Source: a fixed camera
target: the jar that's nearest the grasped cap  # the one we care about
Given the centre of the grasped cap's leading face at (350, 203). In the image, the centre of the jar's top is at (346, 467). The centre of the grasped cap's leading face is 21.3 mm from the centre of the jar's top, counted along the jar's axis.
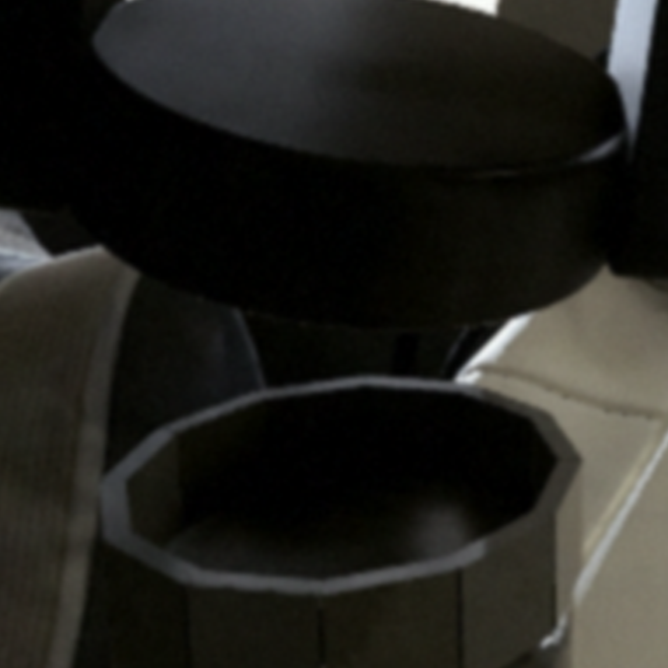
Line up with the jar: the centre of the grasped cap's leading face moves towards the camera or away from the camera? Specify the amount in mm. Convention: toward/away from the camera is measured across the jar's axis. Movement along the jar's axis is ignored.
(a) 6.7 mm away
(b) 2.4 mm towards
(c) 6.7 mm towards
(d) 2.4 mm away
c

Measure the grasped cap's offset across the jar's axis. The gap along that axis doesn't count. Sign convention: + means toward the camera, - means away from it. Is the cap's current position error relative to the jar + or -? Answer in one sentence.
The error is -.

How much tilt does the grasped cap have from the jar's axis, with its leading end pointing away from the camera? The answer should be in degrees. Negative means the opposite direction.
+7

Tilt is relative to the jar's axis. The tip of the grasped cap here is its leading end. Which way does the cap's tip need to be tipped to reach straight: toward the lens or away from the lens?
Toward the lens, by 7°.
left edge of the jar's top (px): (94, 491)
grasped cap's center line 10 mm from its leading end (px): (367, 95)
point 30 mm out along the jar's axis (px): (332, 126)
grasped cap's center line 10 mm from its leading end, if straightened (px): (346, 90)
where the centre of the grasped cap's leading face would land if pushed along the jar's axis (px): (359, 431)
